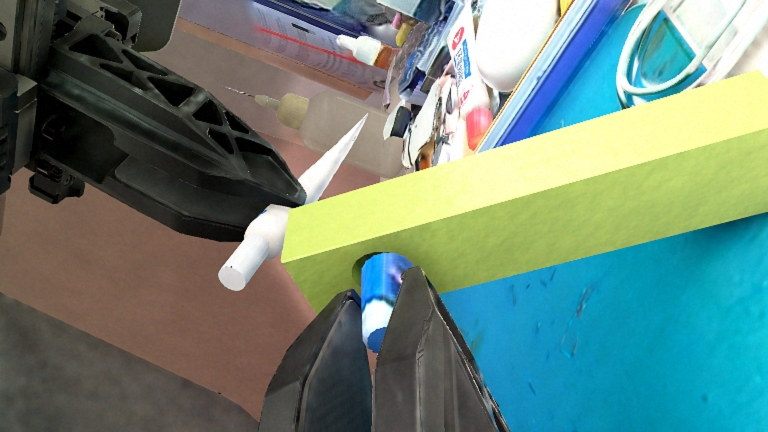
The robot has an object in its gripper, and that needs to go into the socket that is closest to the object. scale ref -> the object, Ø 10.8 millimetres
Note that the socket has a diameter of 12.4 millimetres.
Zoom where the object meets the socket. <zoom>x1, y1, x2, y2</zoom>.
<zoom>280, 170, 460, 350</zoom>
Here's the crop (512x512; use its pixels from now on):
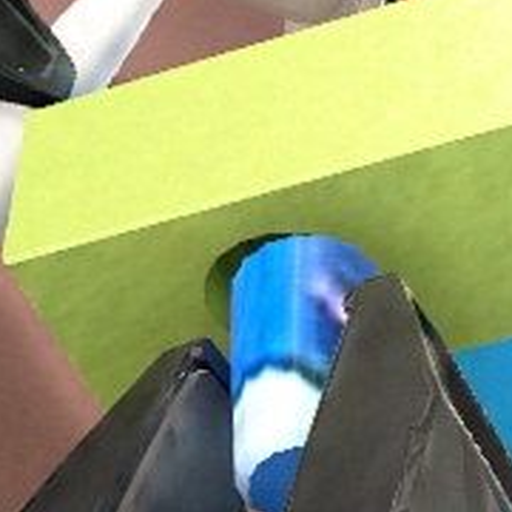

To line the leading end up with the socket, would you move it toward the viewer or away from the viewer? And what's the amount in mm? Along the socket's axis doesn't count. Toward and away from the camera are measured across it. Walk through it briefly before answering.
Leading end at (308, 290), socket at (286, 292)
Gap along the axis ≈ 5.4 mm
Pushed straight in, it lands at (307, 237)
Its miss has a component of 55.0 px toward the viewer
Scale that way ≈ 9.55 px/mm
Offset = 55.0 / 9.55 = 5.8 mm
So: 5.8 mm away

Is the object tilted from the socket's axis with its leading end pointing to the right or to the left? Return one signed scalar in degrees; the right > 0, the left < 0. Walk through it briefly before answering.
Leading end at (308, 290)
10 mm back along its center line: (307, 387)
If it were straight, that would be at (308, 397)
The difference has a component of 1.6 px to the left
At about 14.97 px/mm, that's 1.6 / 14.97 = 0.1 mm
Its back end leans asin(0.1 / 10) = 1° that way, so its leading end points to the right
So: 1

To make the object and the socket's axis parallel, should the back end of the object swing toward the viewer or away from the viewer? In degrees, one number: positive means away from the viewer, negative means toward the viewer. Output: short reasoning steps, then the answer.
If it were straight, the object would be seen about 46° from end-on
It's seen about 40° from end-on
Its back end leans 46 - 40 = 6° toward the viewer, so its leading end points away from the viewer
So: 6

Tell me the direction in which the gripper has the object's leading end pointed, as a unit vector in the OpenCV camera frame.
[0.01, -0.58, 0.82]

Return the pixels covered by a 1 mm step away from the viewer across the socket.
9.3

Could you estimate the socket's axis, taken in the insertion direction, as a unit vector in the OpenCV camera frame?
[0.00, -0.65, 0.76]

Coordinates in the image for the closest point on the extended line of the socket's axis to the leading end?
(286, 345)
